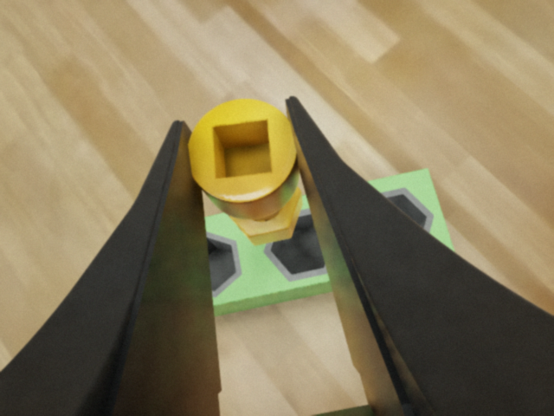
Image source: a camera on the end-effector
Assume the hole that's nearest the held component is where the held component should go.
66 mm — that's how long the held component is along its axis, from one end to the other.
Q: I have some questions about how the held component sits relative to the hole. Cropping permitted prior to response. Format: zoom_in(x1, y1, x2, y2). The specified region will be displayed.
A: zoom_in(170, 60, 420, 310)
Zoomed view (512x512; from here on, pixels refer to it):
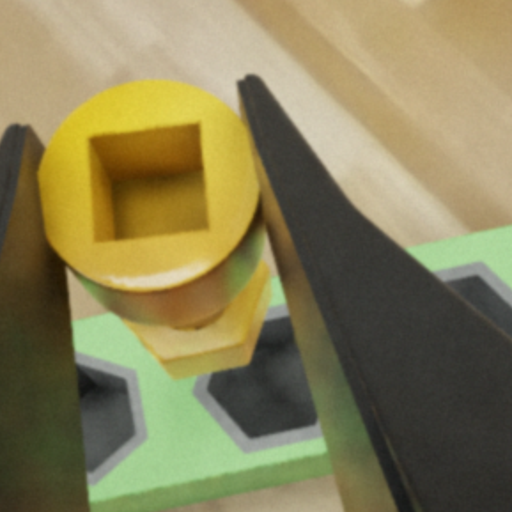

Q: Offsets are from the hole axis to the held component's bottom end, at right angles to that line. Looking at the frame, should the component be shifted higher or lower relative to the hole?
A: Lower

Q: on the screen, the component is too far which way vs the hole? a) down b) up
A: b

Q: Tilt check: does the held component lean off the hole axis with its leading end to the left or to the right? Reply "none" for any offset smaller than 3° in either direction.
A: none

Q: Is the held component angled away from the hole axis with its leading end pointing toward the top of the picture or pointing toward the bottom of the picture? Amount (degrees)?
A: 2° up

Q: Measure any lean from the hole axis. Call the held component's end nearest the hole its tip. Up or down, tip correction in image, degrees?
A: Down 2°
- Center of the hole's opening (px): (270, 376)
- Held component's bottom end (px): (199, 310)
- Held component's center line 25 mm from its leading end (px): (184, 273)
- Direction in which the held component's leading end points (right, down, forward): [0.08, 0.25, 0.96]
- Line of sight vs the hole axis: 13°

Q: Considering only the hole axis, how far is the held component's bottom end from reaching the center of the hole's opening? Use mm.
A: Unclear from nearly end-on: probably 39 to 62 mm. A side view would settle it.
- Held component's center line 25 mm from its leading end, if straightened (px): (182, 268)
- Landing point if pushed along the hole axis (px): (220, 363)
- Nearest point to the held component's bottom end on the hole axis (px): (261, 324)
